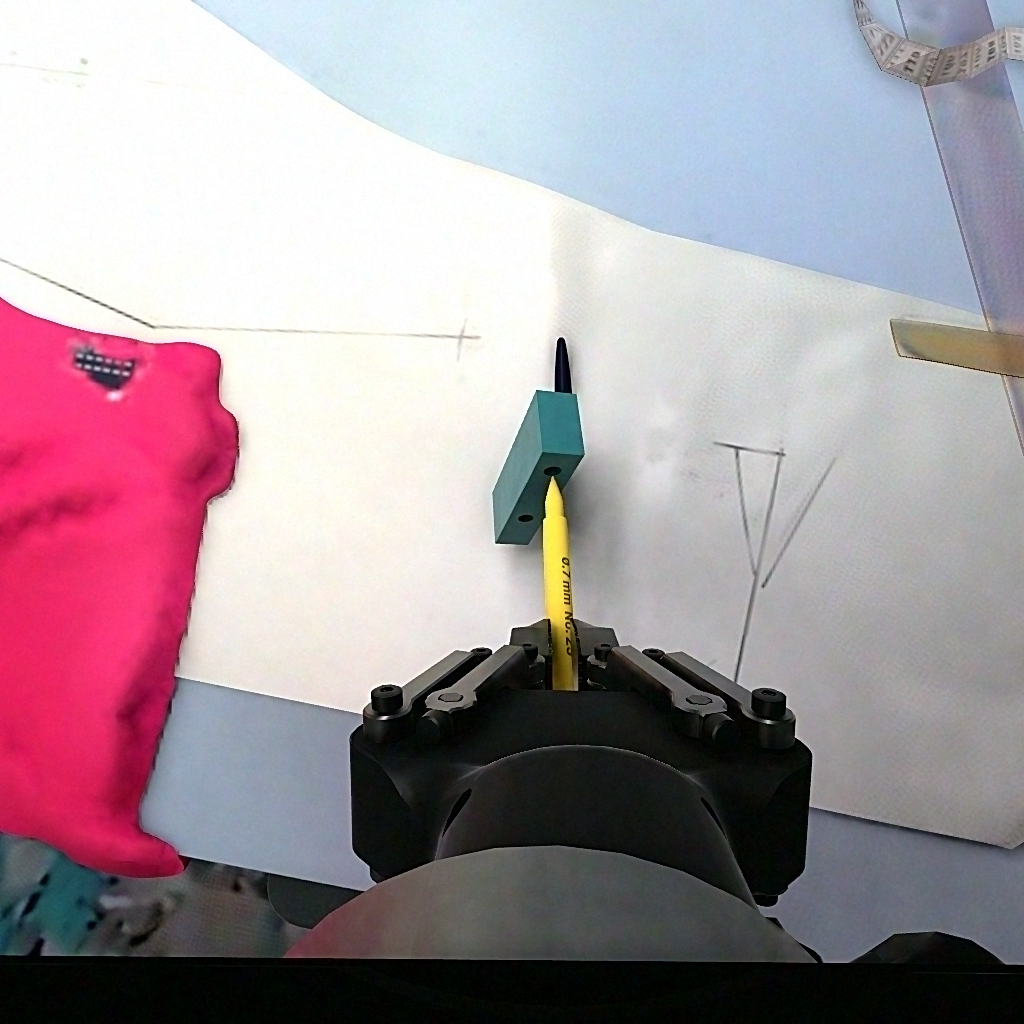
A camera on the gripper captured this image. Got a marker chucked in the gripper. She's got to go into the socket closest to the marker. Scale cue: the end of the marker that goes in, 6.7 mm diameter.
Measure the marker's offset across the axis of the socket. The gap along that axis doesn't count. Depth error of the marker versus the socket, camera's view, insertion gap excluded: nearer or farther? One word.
farther
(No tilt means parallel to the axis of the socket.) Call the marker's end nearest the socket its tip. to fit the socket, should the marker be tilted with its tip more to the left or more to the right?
left
